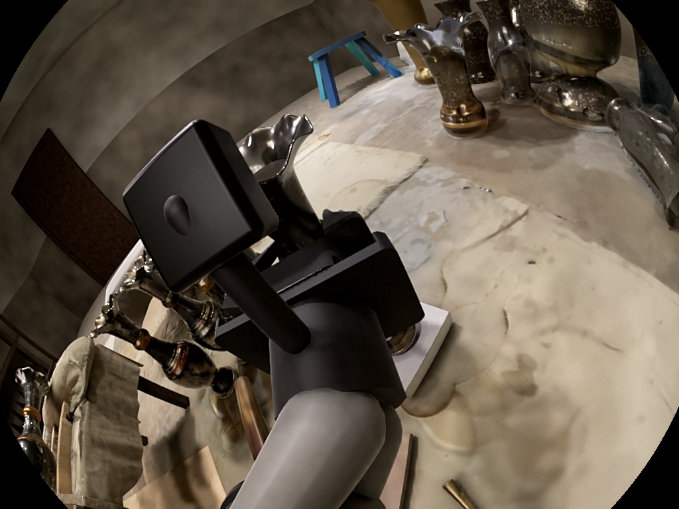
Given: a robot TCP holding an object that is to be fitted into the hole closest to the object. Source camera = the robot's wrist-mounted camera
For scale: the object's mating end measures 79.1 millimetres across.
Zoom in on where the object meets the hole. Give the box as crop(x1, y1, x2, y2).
crop(220, 130, 470, 380)
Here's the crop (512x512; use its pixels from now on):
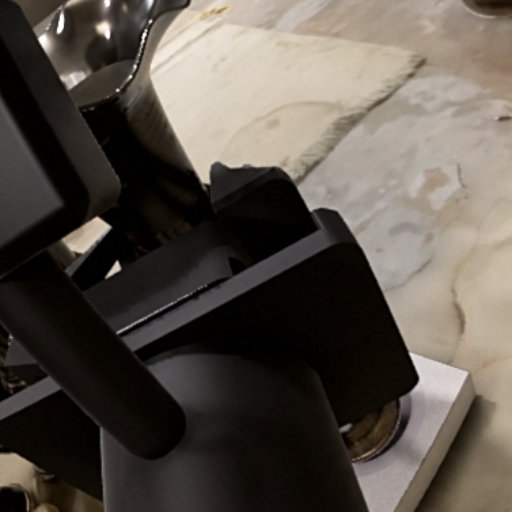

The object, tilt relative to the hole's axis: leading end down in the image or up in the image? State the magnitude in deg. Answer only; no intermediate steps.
4.8° up

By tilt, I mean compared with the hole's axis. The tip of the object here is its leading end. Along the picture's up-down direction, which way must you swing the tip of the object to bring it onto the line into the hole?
Downward

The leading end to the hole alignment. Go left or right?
Right

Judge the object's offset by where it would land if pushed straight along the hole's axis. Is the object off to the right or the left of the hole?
It's off to the left.

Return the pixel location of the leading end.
(347, 412)

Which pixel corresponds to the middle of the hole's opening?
(356, 410)

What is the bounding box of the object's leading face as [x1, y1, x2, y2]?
[296, 362, 401, 465]

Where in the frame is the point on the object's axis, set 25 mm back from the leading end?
(337, 401)

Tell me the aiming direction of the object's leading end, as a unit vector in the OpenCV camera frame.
[0.44, 0.56, 0.70]

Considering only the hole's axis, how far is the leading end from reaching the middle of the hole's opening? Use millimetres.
5.7 mm

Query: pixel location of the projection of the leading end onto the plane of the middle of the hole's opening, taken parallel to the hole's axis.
(349, 415)

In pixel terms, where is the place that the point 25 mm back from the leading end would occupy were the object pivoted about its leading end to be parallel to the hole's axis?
(336, 398)
